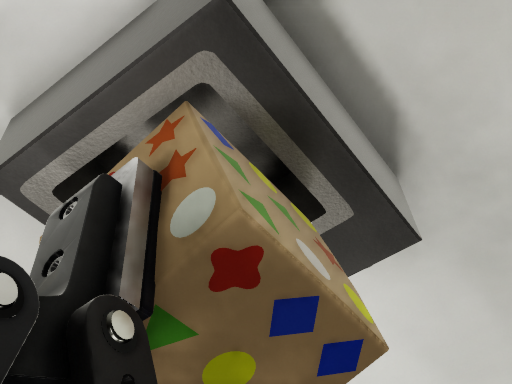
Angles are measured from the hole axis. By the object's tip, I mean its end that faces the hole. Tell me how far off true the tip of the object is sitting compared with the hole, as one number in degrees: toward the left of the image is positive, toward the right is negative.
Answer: 11°

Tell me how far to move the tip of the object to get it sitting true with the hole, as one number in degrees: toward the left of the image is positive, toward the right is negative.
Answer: -11°

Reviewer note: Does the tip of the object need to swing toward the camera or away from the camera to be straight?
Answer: The tip needs to swing 12° toward the camera.

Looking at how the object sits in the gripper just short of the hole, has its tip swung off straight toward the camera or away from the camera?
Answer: Its tip has swung 12° away from the camera.

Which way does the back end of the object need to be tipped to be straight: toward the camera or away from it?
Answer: The back end needs to be tipped away from the camera.

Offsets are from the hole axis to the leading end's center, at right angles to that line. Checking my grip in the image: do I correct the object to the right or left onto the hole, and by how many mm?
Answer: Right, 2.9 mm
